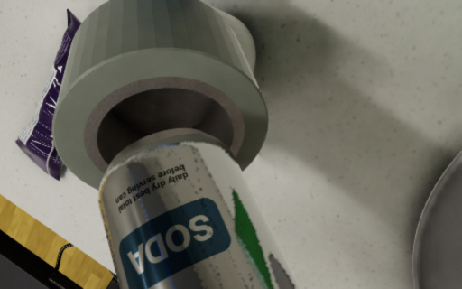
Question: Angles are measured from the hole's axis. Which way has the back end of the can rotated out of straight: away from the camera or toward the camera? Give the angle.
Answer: Away from the camera, 12°
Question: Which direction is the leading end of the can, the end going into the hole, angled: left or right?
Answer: left
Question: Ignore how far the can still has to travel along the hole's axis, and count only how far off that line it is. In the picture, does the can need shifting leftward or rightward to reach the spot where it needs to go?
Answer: It needs shifting rightward.
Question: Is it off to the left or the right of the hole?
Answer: left
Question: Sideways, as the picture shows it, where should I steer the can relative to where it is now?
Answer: Further right
